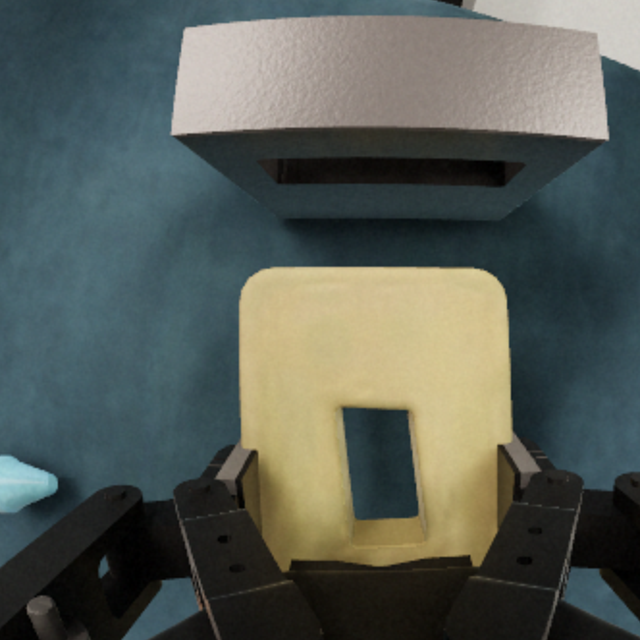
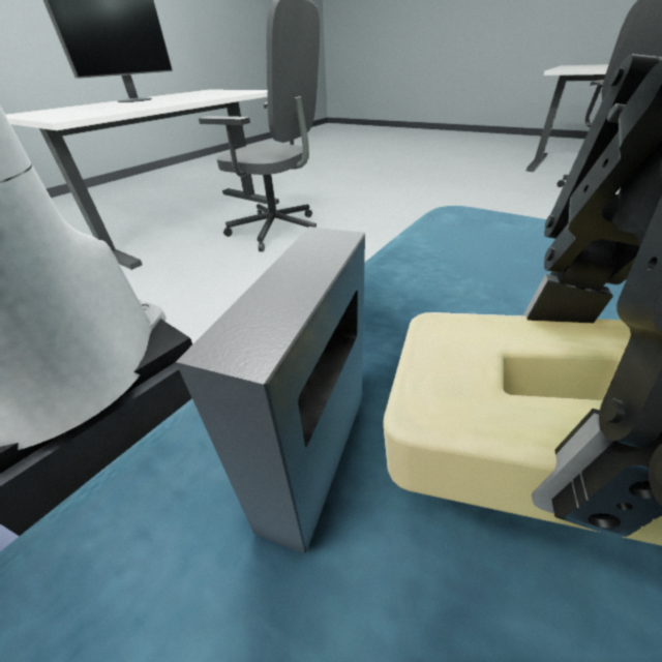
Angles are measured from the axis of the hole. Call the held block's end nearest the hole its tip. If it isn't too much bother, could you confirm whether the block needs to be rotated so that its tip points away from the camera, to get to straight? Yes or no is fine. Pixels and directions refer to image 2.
No

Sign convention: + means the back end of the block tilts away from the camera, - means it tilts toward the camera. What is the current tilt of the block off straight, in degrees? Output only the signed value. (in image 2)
-5

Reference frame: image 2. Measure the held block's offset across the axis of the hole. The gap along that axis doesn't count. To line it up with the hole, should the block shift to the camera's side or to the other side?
the other side

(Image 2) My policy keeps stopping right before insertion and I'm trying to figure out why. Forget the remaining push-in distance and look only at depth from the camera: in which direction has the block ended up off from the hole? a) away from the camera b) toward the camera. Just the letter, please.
b

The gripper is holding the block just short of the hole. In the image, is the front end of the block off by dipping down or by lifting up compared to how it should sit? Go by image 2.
down

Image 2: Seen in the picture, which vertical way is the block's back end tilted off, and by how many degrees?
Up, 5°

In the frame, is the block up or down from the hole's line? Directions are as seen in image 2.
It's down from the line in the frame.
